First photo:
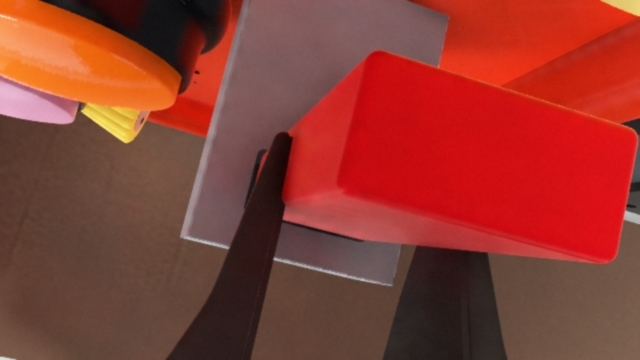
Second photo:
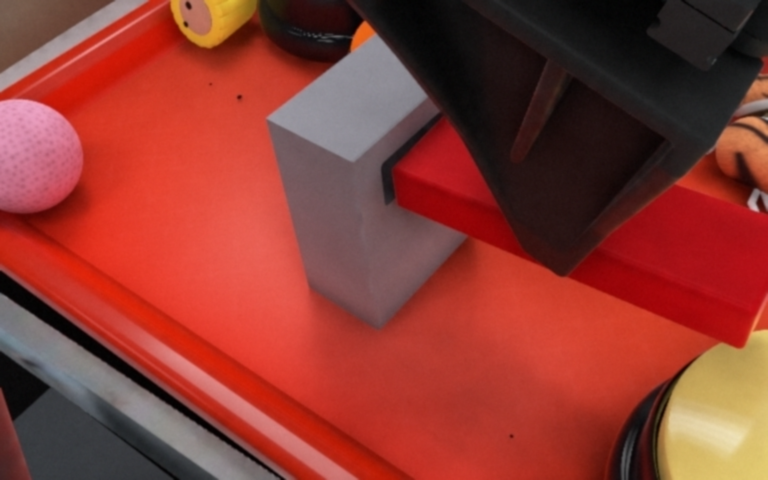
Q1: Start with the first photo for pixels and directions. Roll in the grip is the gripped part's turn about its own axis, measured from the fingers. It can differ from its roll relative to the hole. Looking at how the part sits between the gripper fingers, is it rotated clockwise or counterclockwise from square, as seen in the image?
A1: Clockwise
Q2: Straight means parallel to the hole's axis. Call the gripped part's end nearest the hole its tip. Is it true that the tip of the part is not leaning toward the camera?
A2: Yes
